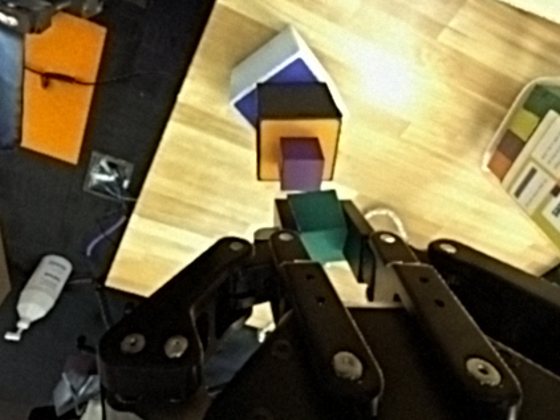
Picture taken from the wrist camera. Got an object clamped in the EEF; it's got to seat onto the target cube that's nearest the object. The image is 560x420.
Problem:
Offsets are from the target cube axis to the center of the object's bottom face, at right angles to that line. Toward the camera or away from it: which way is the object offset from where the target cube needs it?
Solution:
Toward

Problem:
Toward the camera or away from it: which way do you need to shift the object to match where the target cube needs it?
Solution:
Away

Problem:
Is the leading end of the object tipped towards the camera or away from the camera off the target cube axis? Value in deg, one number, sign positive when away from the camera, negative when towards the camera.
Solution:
-3

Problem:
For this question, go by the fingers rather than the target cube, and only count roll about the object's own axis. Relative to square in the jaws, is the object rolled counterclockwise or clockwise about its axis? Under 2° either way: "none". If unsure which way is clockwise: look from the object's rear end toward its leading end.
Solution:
Counterclockwise

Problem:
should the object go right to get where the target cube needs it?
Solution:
no

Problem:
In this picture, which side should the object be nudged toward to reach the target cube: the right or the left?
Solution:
It should be nudged toward the left.

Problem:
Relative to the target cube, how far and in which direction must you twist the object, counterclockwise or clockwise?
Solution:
Twist it 10° clockwise.

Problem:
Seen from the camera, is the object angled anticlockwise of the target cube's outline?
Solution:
Yes

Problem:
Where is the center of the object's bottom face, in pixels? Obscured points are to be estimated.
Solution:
(312, 206)

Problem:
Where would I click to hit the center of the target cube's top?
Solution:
(302, 176)

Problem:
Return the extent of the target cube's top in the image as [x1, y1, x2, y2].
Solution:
[280, 159, 326, 192]

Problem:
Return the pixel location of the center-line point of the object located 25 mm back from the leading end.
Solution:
(320, 248)

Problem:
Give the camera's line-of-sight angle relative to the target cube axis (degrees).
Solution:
41°

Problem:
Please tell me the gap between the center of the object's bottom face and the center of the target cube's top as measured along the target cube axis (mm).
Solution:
26.9 mm

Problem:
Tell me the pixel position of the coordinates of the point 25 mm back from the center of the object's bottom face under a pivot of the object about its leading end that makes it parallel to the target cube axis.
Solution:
(320, 246)

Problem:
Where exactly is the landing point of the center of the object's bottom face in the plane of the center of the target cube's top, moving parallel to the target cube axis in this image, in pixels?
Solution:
(305, 173)
